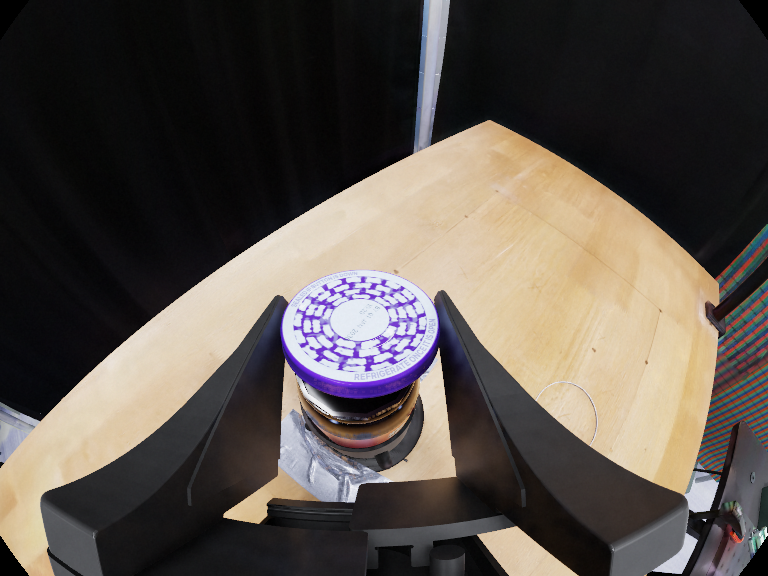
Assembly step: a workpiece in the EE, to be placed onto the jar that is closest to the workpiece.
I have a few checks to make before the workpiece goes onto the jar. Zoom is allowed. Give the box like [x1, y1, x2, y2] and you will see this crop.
[300, 220, 530, 450]
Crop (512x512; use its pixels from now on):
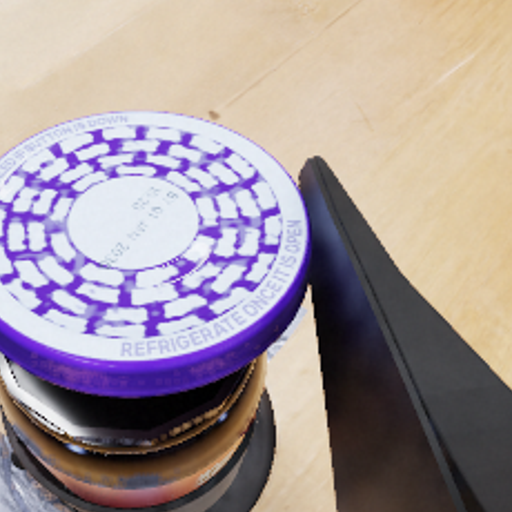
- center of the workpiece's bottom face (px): [134, 246]

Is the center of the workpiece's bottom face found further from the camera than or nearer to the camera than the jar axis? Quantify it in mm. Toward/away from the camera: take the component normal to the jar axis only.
3.0 mm further

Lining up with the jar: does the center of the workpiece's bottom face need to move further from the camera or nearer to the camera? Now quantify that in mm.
3.0 mm nearer
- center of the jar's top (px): [121, 302]
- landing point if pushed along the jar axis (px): [137, 288]
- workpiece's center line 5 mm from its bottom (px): [133, 227]
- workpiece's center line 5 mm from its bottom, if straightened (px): [133, 233]

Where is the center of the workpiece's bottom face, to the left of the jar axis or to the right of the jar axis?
right
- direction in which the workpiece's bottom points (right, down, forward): [-0.02, 0.77, 0.64]

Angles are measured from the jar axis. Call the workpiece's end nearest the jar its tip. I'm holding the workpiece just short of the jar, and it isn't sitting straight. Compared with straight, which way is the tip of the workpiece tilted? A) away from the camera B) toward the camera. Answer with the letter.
B
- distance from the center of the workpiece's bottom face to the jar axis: 4.8 mm
